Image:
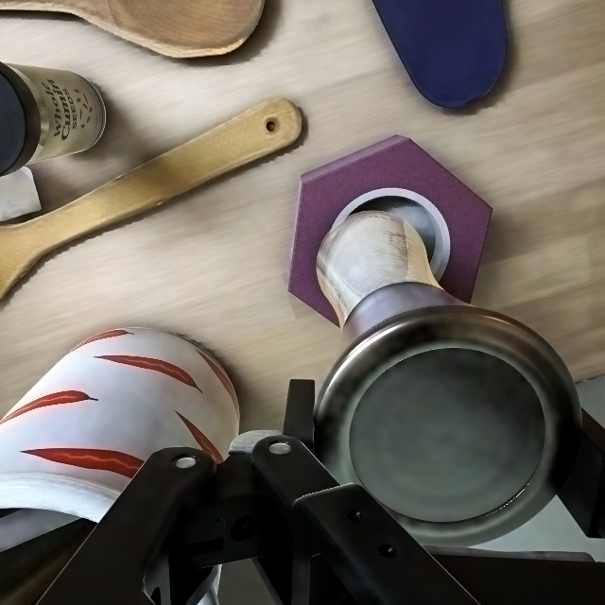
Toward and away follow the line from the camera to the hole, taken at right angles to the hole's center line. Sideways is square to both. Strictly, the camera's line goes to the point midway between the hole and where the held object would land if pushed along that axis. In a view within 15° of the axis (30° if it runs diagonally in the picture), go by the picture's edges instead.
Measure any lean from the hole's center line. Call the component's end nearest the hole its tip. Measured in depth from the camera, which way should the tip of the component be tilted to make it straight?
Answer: Toward the camera
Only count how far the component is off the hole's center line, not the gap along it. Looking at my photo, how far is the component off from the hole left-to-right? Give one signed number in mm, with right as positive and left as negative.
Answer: -13 mm
